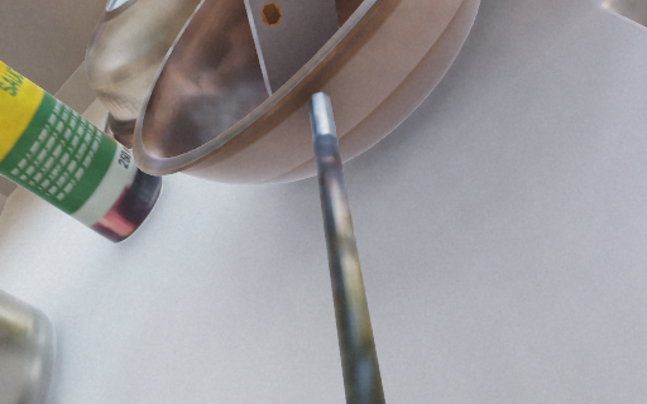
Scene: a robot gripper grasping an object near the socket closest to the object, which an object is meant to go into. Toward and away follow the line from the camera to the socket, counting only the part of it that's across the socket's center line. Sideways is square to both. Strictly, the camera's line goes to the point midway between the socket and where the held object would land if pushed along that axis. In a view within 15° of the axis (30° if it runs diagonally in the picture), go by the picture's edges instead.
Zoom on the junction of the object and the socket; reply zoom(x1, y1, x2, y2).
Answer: zoom(190, 0, 420, 230)
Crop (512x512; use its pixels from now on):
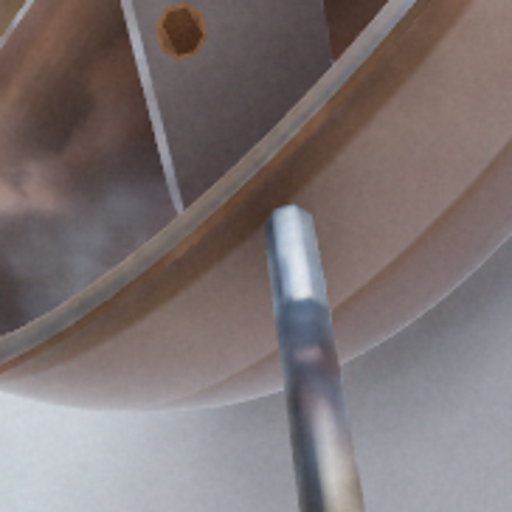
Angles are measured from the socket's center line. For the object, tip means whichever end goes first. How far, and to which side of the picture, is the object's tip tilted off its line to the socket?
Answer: 8° to the right
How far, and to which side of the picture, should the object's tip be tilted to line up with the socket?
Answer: 8° to the left
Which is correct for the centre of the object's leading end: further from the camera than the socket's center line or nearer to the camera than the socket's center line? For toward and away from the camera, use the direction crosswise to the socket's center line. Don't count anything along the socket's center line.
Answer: further
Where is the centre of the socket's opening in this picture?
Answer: (181, 31)
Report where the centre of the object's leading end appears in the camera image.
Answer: (289, 229)
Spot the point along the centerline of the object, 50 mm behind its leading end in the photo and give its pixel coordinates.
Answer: (316, 409)
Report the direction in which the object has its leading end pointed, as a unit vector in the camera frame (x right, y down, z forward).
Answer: [-0.07, -0.55, 0.83]
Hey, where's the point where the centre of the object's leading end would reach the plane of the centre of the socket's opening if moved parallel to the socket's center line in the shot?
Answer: (188, 48)
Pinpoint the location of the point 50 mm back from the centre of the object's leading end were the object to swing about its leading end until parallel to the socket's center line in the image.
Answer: (381, 394)
